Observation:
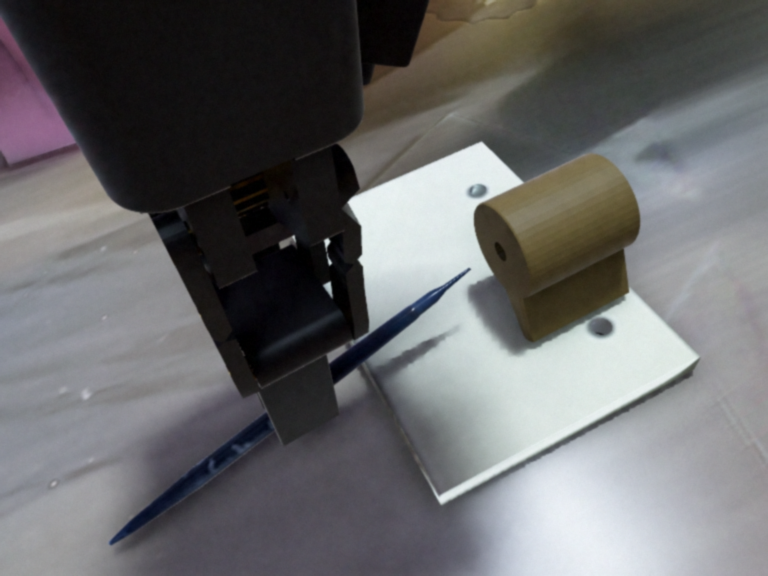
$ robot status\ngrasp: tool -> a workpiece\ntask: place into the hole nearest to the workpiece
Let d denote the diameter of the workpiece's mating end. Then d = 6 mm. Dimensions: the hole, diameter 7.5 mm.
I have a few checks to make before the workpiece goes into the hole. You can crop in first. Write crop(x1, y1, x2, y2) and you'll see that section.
crop(390, 160, 540, 310)
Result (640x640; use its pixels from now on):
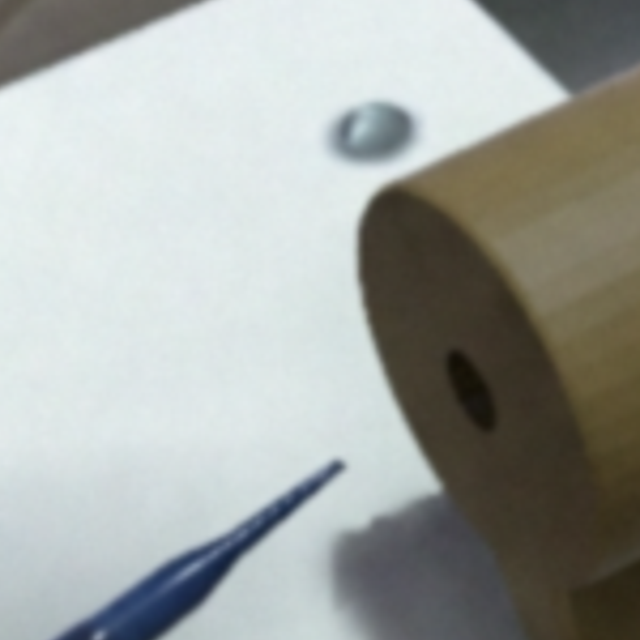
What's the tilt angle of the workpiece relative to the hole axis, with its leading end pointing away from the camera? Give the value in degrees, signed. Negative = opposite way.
-7
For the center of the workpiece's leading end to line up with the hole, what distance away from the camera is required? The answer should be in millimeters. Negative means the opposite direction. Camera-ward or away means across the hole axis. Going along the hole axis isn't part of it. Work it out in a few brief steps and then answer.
Leading end at [341, 463], hole at [471, 391]
Gap along the axis ≈ 10.8 mm
Pushed straight in, it lands at [448, 410]
Its miss has a component of 28.6 px away from the camera
Scale that way ≈ 4.15 px/mm
Offset = 28.6 / 4.15 = 6.9 mm
So: -6.9
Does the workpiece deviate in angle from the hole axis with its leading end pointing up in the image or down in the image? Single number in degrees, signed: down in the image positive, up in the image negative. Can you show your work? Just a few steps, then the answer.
Leading end at [341, 463]
20 mm back along its center line: [158, 603]
If it were straight, that would be at [137, 562]
The difference has a component of 46.0 px down in the image
At about 11.7 px/mm, that's 46.0 / 11.7 = 3.9 mm
Its back end leans asin(3.9 / 20) = 11° that way, so its leading end points up in the image
So: -11
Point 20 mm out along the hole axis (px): [264, 492]
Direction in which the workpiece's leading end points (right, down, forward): [0.79, -0.61, 0.05]
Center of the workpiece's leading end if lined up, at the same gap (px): [360, 445]
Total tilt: 13°
